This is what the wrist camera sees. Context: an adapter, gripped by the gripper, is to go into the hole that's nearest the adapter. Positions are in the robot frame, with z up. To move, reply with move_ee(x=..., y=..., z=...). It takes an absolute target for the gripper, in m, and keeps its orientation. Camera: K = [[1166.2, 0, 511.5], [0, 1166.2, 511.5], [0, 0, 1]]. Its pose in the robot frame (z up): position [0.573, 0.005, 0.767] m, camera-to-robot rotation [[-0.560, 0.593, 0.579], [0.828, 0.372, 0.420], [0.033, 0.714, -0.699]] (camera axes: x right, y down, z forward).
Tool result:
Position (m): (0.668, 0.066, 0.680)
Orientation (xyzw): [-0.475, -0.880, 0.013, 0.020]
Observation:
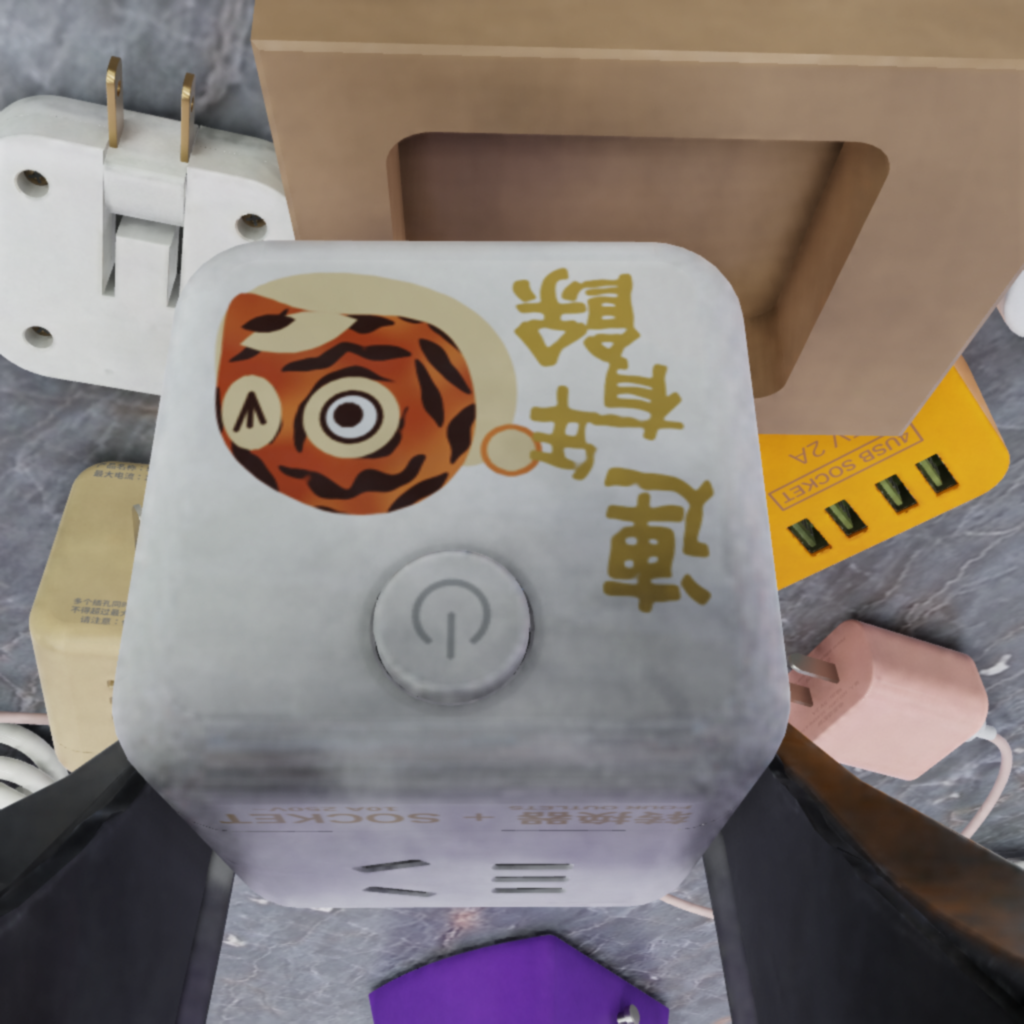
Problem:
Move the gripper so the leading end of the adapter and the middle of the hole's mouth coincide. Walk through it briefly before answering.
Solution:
Now at (0.668, 0.066, 0.680)
Move by (-0.007, 0.021, -0.027)
x: 0.668 - 0.007 = 0.661
y: 0.066 + 0.021 = 0.087
z: 0.680 - 0.027 = 0.653
Answer: move_ee(x=0.661, y=0.087, z=0.653)
